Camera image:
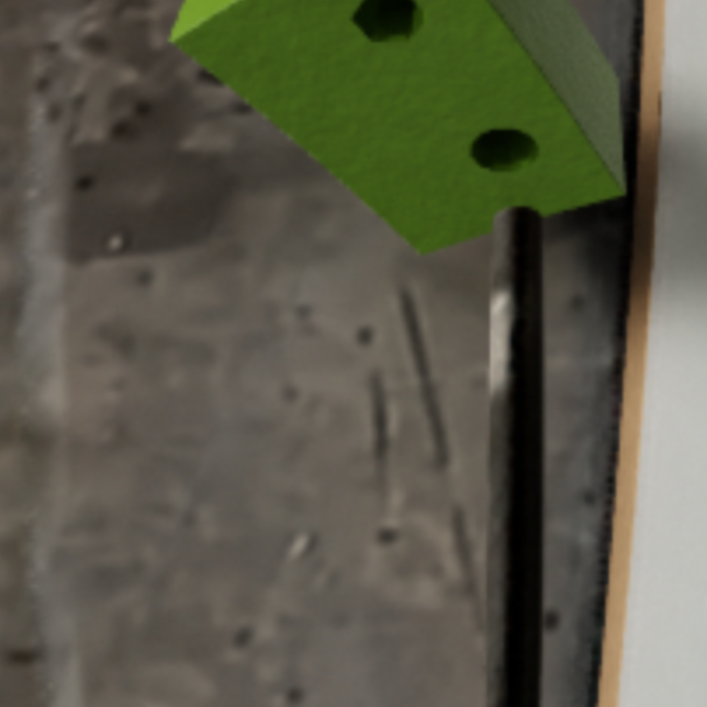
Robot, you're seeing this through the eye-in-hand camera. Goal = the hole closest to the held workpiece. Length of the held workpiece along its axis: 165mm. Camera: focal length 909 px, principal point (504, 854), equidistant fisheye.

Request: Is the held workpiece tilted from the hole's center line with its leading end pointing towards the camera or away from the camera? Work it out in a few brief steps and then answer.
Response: Leading end at (518, 221)
50 mm back along its center line: (514, 553)
If it were straight, that would be at (510, 548)
The difference has a component of 4.9 px away from the camera
At about 2.98 px/mm, that's 4.9 / 2.98 = 1.6 mm
Its rear end leans asin(1.6 / 50) = 2° that way, so its leading end points towards the camera
Answer: towards
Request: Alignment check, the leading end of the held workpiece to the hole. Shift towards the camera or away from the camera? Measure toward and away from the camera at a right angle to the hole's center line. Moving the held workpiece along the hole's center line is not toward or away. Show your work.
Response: Leading end at (518, 221), hole at (504, 150)
Gap along the axis ≈ 21.1 mm
Pushed straight in, it lands at (520, 123)
Its miss has a component of 27.7 px towards the camera
Scale that way ≈ 4.42 px/mm
Offset = 27.7 / 4.42 = 6.3 mm
Answer: away
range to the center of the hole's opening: 15.2 cm
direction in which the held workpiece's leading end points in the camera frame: [0.01, -1.00, -0.01]
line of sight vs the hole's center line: 44°
